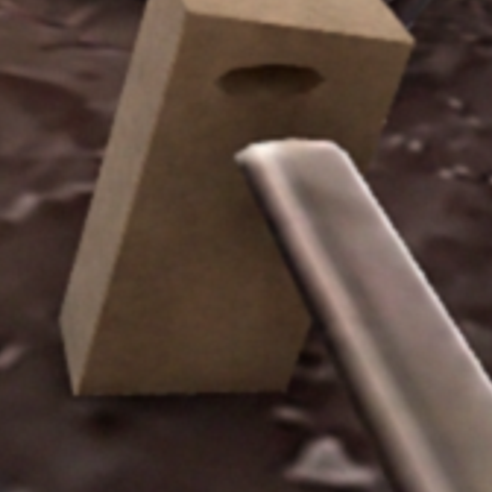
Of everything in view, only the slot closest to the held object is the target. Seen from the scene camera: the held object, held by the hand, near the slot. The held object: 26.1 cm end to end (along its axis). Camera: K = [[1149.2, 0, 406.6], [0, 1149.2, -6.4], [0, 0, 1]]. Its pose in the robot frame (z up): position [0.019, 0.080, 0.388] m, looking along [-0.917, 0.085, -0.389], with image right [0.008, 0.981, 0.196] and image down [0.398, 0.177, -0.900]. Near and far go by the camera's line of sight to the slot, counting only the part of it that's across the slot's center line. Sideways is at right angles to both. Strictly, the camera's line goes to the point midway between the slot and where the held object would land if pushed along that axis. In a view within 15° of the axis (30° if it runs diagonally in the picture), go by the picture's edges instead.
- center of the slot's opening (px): (270,81)
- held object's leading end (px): (290,154)
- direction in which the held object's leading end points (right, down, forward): [-0.37, -0.40, 0.84]
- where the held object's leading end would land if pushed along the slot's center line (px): (264,104)
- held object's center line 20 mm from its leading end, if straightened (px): (346,259)
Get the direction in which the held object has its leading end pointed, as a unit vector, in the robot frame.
[-0.93, -0.37, -0.03]
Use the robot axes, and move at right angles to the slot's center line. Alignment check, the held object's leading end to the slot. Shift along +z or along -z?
+z
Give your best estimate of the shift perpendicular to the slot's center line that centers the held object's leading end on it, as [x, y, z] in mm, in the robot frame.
[-0.1, 0.3, 3.3]
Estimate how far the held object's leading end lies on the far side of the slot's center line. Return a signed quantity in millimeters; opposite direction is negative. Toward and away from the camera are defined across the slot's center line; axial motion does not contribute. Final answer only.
3
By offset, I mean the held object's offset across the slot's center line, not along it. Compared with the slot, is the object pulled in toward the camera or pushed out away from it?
Pushed out
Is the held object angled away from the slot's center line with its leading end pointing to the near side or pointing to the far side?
far side
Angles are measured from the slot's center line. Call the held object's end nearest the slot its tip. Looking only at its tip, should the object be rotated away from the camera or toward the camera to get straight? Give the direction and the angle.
Toward the camera, 1.8°
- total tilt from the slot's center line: 2.0°
